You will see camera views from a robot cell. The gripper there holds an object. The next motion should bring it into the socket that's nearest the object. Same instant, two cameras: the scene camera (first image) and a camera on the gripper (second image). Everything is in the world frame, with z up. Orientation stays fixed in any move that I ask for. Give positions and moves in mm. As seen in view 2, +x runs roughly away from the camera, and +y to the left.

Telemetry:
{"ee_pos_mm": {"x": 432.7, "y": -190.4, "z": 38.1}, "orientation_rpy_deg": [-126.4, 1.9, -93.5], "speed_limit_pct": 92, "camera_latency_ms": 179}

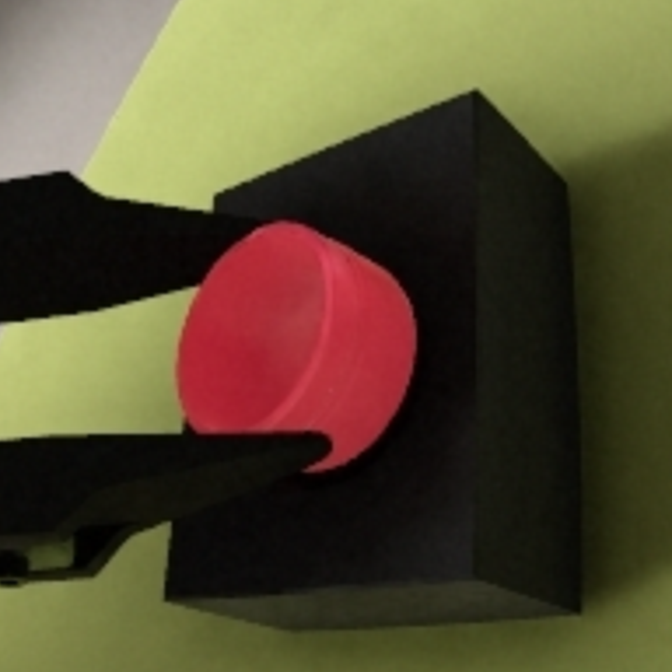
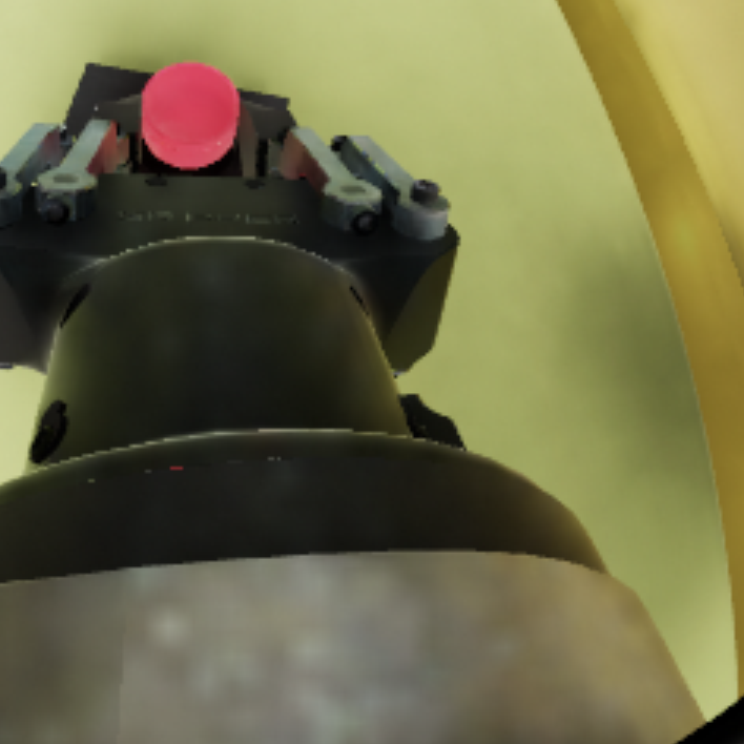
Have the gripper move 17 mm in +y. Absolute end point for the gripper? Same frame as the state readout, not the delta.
{"x": 432.7, "y": -173.4, "z": 38.1}
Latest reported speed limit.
92%
